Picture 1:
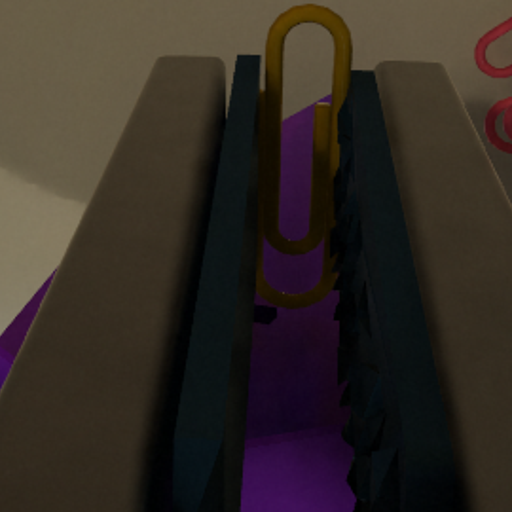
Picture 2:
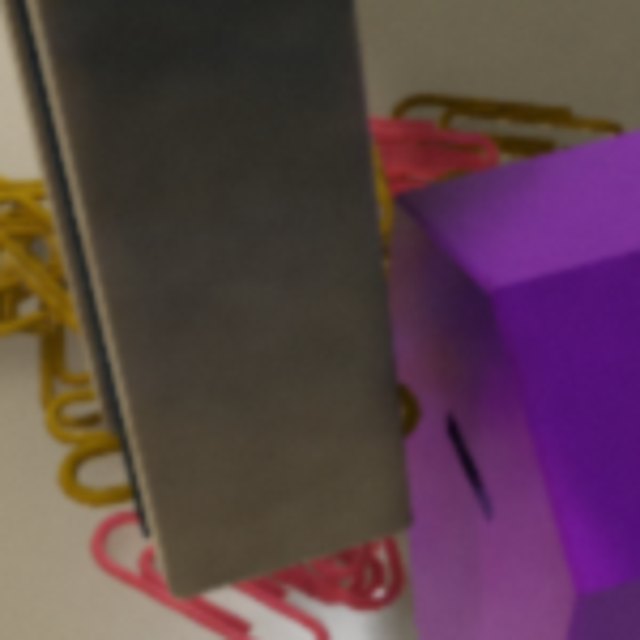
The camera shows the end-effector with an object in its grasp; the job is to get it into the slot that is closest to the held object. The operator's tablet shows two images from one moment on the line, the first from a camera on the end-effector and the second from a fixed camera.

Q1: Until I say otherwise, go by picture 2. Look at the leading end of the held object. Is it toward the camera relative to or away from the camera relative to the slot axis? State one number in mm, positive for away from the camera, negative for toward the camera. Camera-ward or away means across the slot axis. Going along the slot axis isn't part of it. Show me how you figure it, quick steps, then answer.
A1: Picture 2: leading end at [418, 399], slot at [469, 467]
Picture 1: leading end at [291, 308], slot at [226, 308]
Let g be the gap along the axis, d the offset away from picture 2's camera, and s the offset downward in picture 2
s ≈ -6.2 mm
In picture 2 it looks 2.5 mm out along the axis: 0.97 g + 0.25 d = 2.5
In picture 1 it looks 6.1 mm across the axis (right is positive): 0.76 d - 0.65 s = 6.1
Solving: g = 1.9 mm, d = 2.7 mm
So: +2.7

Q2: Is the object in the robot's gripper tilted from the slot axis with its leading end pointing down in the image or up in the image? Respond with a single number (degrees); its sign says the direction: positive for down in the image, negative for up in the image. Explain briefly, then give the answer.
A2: Leading end at [418, 399]
20 mm back along its center line: [177, 460]
If it were straight, that would be at [178, 465]
The difference has a component of 5.2 px up in the image
At about 12.74 px/mm, that's 5.2 / 12.74 = 0.4 mm
Its rear end leans asin(0.4 / 20) = 1° that way, so its leading end points down in the image
So: +1

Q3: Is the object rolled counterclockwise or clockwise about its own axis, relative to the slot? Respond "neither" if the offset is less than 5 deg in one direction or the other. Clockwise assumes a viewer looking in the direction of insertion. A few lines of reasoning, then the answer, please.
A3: Across its leading end, its midline runs from [404, 374] to [431, 425]
Matched to the slot, that would run from [405, 369] to [431, 431]
So it's rolled about 11° counterclockwise
So: counterclockwise
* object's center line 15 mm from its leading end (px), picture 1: [296, 166]
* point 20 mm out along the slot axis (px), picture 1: [223, 118]
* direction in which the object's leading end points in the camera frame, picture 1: [-0.01, 0.85, 0.52]
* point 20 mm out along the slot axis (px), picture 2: [227, 534]
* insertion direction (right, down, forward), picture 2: [0.95, -0.26, 0.17]
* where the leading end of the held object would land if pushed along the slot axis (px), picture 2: [440, 393]
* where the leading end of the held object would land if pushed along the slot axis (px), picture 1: [290, 325]

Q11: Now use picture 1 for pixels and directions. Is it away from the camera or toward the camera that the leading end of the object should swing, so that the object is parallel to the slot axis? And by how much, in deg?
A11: toward, 1 deg

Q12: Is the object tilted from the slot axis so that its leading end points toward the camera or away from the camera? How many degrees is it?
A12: away, 1 deg
